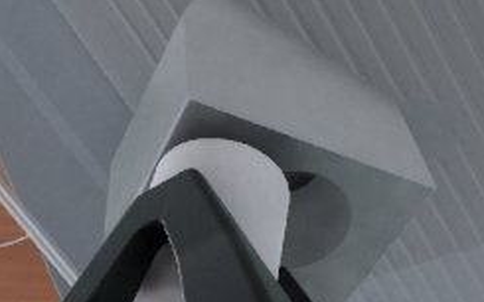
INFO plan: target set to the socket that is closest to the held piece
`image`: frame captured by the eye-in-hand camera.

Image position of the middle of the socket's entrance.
(287, 223)

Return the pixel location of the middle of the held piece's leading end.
(223, 184)

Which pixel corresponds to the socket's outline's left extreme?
(222, 233)

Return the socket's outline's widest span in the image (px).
132 px

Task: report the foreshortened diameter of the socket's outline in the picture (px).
97 px

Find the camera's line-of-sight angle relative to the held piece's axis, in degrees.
48 degrees

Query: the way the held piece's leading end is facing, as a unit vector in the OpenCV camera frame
[0.12, -0.69, 0.72]

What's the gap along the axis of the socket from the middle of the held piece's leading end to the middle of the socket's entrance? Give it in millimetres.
5 mm

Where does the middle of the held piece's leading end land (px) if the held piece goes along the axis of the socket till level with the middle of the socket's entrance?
(222, 170)

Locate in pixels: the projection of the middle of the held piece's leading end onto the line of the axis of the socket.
(290, 237)

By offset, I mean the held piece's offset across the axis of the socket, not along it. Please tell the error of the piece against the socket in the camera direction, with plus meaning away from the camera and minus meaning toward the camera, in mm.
-19 mm

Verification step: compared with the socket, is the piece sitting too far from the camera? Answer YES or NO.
NO

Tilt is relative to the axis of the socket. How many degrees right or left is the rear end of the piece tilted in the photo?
15° left.

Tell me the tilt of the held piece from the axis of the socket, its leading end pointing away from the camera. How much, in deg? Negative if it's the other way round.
-6

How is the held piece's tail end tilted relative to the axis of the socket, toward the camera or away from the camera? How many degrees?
Away, 6 degrees

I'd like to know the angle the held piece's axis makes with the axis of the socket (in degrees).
16 degrees
